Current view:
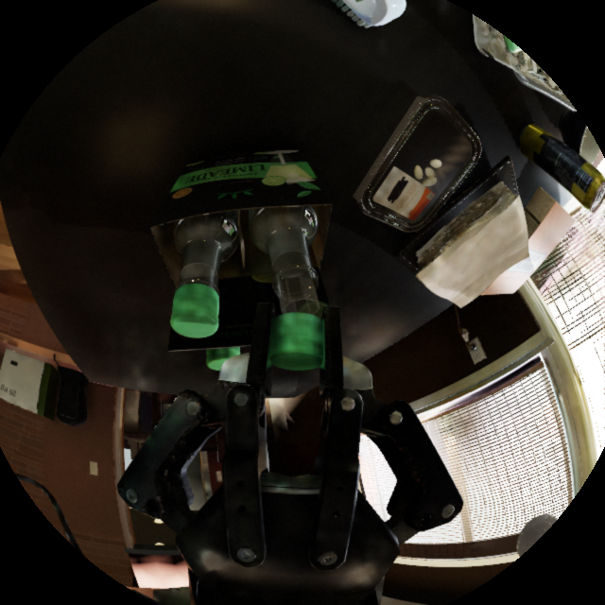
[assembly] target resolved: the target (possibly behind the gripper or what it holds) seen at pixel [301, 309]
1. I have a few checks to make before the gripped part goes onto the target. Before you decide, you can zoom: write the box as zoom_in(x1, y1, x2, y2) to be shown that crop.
zoom_in(240, 260, 370, 390)
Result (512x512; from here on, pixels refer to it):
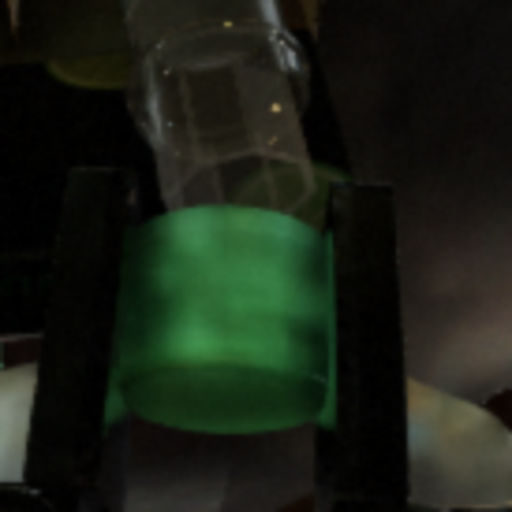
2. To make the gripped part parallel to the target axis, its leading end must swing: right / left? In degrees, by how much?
left, 11.6 degrees
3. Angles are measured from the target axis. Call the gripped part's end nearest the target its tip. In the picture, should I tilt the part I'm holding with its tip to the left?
Yes
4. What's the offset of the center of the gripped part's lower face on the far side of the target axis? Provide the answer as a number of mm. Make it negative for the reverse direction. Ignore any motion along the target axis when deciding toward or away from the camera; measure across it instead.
-2.1
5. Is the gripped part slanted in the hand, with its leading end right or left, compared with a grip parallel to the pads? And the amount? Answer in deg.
left, 0.7 degrees
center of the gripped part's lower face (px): (228, 258)
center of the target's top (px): (241, 194)
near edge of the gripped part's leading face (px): (216, 203)
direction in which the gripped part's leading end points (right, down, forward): [0.02, -0.83, 0.56]
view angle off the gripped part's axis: 62.0 degrees
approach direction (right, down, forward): [-0.18, -0.81, 0.55]
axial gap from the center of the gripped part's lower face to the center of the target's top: 9.8 mm
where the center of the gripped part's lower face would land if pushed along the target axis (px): (215, 190)
